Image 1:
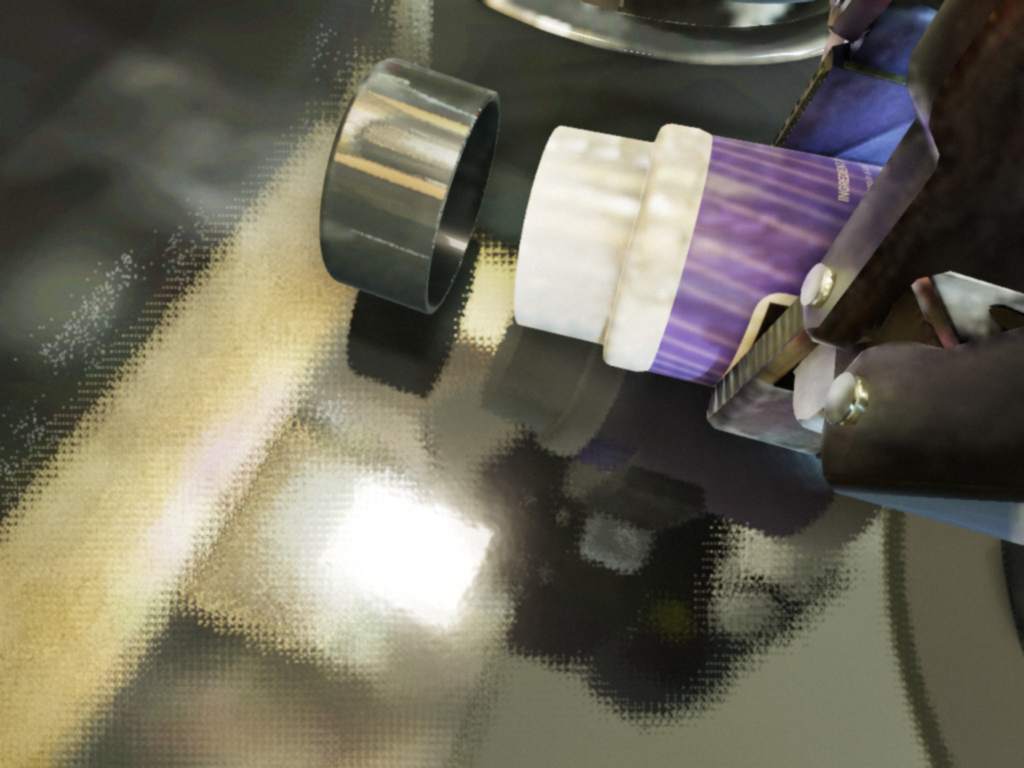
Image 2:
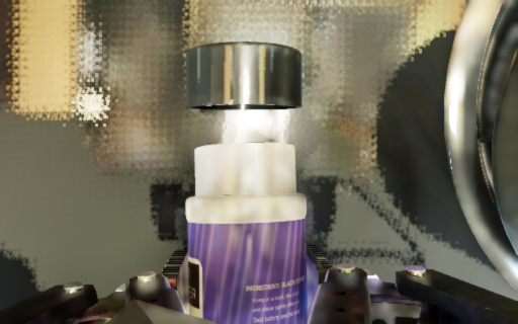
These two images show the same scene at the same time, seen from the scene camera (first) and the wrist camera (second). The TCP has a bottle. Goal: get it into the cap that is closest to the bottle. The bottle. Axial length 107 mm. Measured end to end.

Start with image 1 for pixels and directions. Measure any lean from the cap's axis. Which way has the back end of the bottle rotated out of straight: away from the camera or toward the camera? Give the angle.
Toward the camera, 7°

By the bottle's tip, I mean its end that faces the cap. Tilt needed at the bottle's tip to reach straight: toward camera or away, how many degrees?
Toward, 7°

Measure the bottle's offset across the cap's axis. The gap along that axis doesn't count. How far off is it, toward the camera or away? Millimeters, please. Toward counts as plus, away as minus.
+1 mm

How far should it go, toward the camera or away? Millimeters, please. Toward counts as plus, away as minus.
-1 mm

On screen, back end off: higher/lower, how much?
Higher, 7°

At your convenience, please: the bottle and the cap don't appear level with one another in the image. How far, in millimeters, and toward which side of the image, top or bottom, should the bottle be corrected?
Toward the bottom, 1 mm

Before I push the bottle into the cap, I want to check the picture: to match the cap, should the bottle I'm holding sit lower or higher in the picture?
lower
